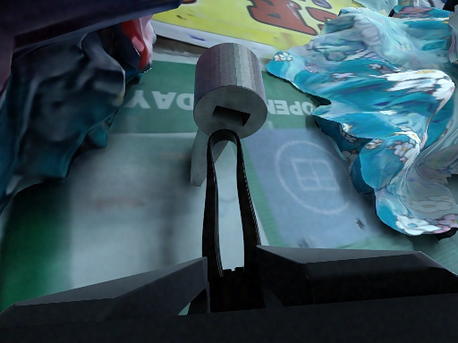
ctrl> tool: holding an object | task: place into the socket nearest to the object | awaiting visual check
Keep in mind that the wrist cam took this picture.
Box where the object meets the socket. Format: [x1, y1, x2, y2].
[110, 70, 300, 260]
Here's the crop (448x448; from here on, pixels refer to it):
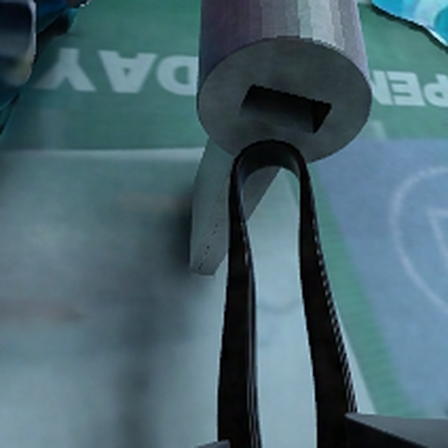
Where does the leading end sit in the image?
(267, 150)
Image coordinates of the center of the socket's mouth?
(284, 110)
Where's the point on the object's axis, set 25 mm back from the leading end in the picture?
(275, 245)
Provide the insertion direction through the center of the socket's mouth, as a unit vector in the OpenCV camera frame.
[-0.04, -0.83, 0.56]
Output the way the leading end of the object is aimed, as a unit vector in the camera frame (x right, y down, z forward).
[-0.07, -0.85, 0.53]
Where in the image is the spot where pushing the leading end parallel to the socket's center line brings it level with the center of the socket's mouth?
(267, 140)
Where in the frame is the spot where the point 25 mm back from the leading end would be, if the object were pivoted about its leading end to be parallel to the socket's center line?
(271, 242)
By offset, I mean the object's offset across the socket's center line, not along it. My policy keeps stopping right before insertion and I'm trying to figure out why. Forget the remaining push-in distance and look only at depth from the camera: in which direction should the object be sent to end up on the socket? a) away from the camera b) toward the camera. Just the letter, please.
b
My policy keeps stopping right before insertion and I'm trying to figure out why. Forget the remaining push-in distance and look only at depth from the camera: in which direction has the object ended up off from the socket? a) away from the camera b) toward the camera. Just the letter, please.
a
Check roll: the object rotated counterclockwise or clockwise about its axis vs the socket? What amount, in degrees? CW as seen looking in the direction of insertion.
25° counterclockwise
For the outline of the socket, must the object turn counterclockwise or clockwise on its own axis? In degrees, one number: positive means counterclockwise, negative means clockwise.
-25
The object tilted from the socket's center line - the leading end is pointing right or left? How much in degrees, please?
2° left
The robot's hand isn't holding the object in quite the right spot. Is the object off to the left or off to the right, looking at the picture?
It's off to the left.
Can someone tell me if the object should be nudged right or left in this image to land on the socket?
It should be nudged right.
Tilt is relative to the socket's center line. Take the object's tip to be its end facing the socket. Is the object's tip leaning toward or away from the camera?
It's leaning toward the camera.
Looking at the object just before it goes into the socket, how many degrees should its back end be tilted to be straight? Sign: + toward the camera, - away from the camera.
+3°
